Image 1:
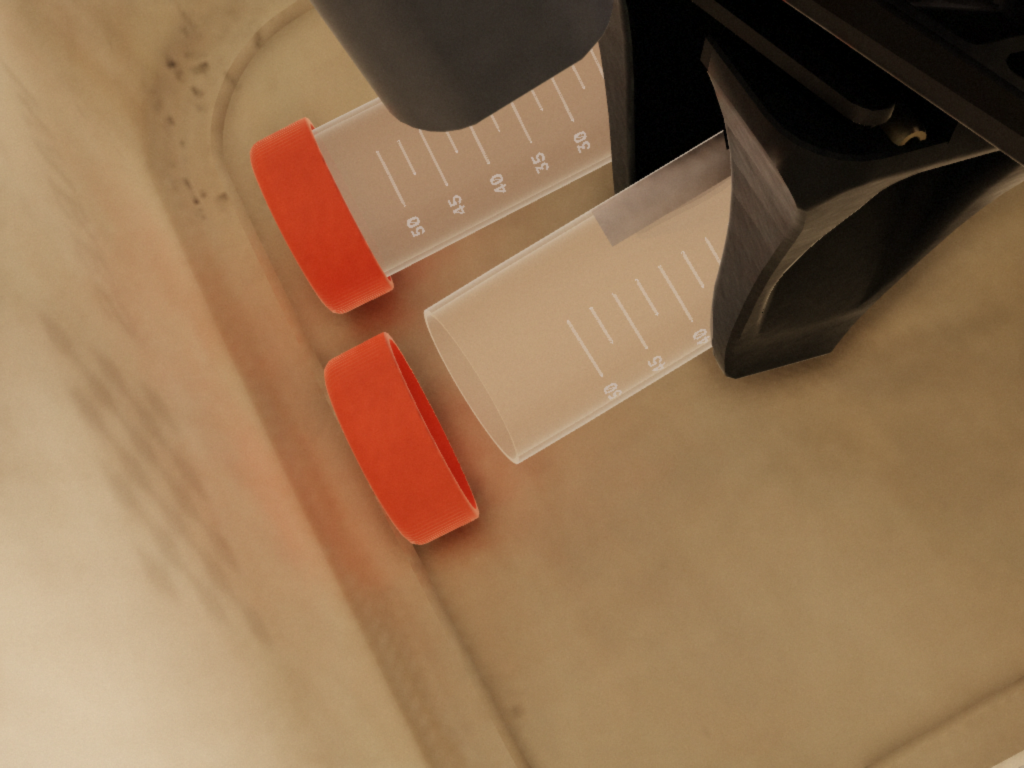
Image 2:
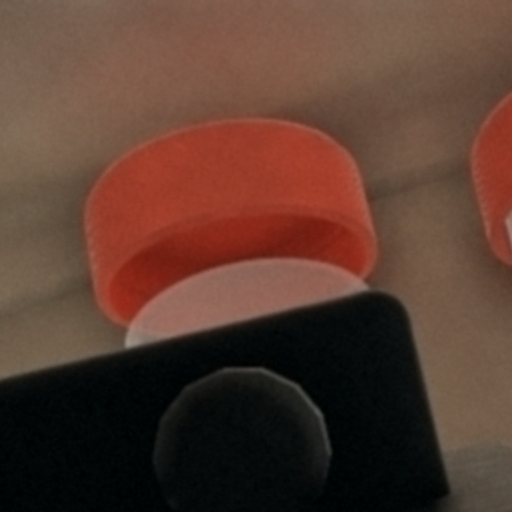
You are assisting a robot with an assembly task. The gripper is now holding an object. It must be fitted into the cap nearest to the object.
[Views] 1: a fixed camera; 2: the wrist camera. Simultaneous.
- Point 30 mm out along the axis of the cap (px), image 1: [592, 342]
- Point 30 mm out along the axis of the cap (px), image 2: [285, 510]
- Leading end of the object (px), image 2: [252, 331]
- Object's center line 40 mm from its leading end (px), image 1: [680, 260]
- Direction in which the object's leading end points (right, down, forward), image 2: [-0.21, -0.90, 0.38]
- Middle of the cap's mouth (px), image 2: [239, 279]
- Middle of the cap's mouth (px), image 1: [433, 423]
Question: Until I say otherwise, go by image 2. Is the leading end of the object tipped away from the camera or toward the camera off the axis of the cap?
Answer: Away
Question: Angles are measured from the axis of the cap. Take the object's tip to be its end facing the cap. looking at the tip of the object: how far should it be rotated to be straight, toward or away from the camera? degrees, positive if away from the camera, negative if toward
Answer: -7°
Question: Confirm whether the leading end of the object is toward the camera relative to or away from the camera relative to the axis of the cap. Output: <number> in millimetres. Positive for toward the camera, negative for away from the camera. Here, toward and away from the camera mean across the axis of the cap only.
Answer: 4
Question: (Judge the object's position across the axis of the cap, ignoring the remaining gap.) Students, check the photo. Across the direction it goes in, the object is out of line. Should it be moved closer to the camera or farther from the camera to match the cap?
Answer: Farther
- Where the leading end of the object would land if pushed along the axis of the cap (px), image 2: [239, 265]
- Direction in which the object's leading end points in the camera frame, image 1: [-0.85, 0.51, 0.11]
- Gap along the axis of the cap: 9 mm
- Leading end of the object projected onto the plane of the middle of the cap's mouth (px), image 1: [425, 410]
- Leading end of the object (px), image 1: [472, 386]
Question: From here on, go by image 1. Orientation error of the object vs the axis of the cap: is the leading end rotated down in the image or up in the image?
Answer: Down
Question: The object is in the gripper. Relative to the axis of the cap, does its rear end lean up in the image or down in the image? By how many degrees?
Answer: Up, 4 degrees
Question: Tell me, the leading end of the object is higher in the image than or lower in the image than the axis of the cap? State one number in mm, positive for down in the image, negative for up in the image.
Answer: -3
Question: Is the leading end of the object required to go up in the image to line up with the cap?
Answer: No
